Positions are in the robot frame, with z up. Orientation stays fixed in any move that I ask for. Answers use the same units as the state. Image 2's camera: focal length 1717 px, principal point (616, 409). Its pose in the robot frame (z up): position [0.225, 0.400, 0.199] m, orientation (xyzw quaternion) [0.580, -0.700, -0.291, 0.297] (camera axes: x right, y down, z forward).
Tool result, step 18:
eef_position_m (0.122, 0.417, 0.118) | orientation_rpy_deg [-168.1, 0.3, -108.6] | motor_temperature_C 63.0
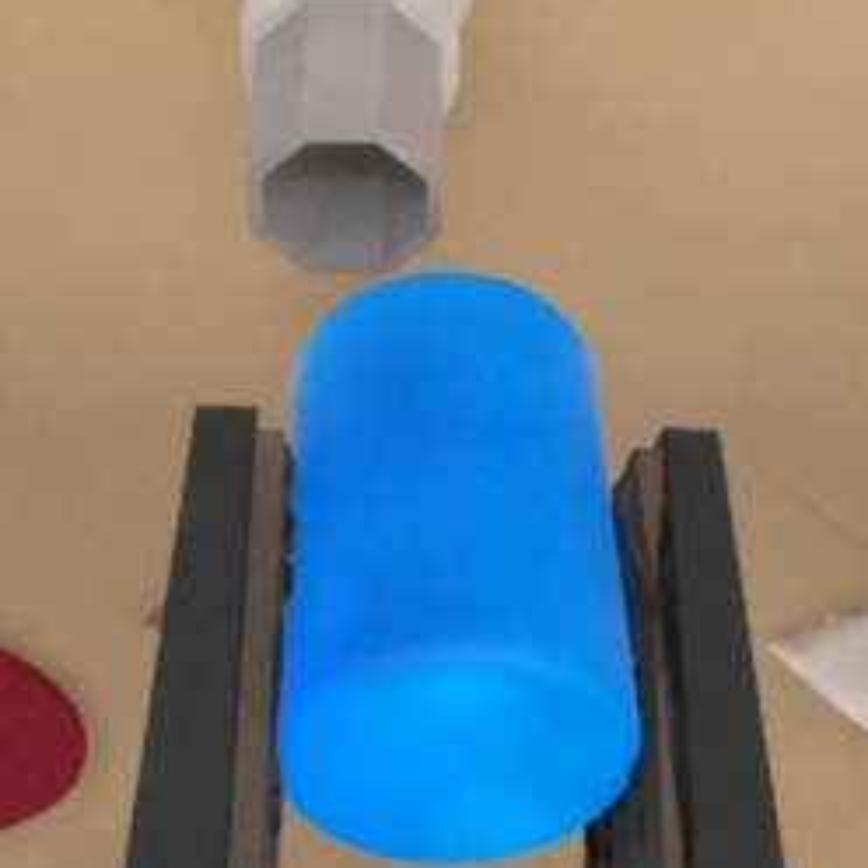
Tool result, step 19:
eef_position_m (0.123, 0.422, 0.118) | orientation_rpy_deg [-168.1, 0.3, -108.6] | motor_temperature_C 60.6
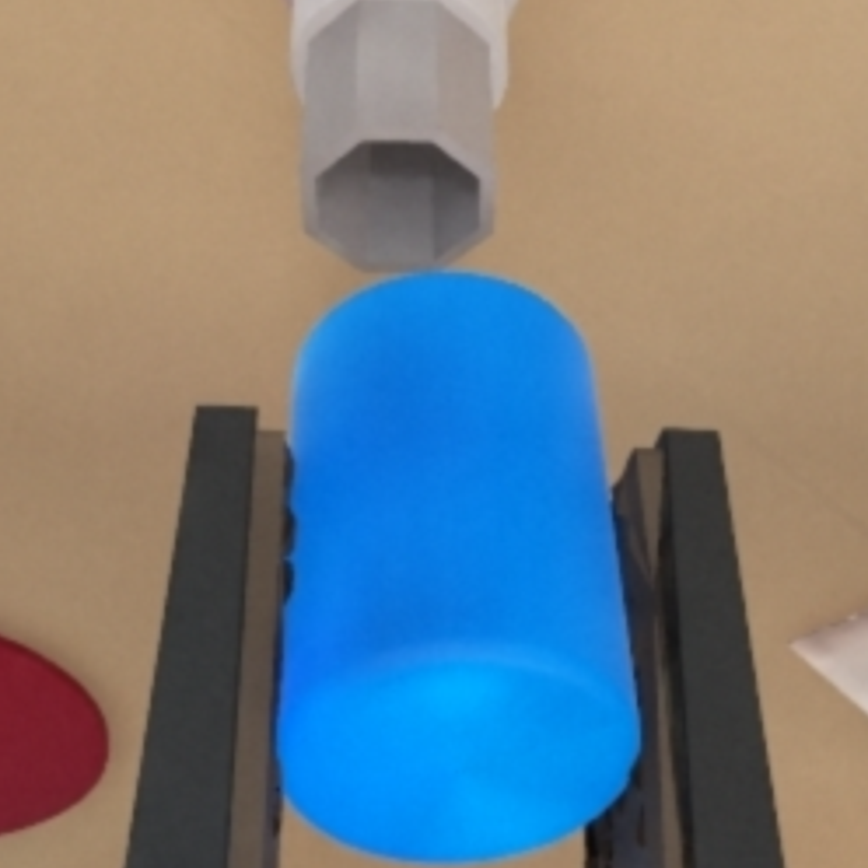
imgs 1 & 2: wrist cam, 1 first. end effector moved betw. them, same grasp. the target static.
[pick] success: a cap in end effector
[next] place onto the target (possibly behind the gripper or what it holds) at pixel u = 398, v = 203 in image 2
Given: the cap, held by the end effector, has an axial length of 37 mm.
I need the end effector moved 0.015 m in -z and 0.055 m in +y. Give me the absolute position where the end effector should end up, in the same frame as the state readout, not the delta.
(0.123, 0.477, 0.103)
